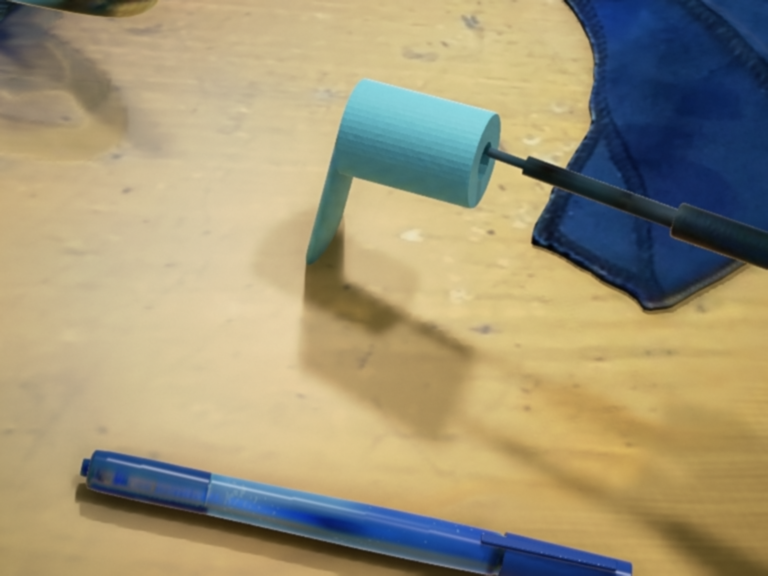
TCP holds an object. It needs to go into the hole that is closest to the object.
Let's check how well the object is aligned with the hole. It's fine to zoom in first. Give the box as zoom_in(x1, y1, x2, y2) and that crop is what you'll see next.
zoom_in(450, 60, 610, 220)
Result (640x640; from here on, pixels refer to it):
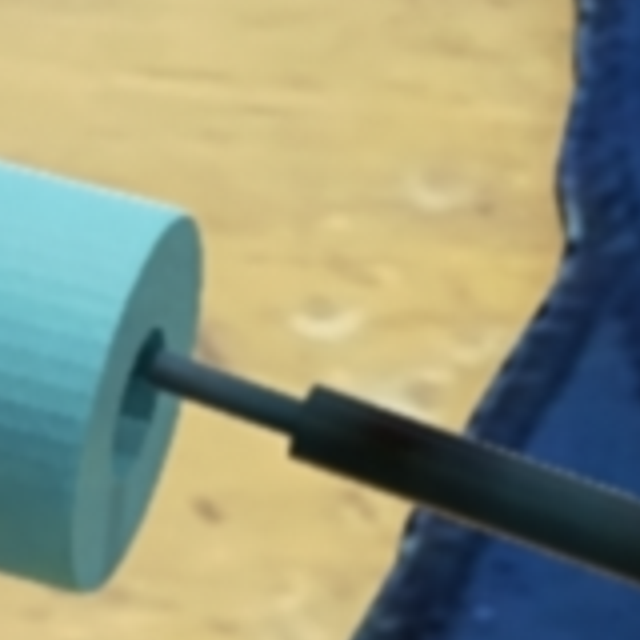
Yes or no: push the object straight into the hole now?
No. Swing the object's back end 4.4° toward the top of the picture and 3.2° to the near side, pivoting on its leading end. Shift the object 2.3 mm toward the bottom of the picture and 4.9 mm to the far side. Then guide it straight in.
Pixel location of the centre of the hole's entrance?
[138, 404]
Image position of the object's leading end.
[155, 368]
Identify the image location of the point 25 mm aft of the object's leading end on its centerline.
[559, 509]
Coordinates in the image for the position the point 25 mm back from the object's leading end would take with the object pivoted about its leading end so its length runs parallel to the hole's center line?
[565, 476]
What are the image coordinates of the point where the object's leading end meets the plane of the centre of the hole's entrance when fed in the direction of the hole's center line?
[130, 361]
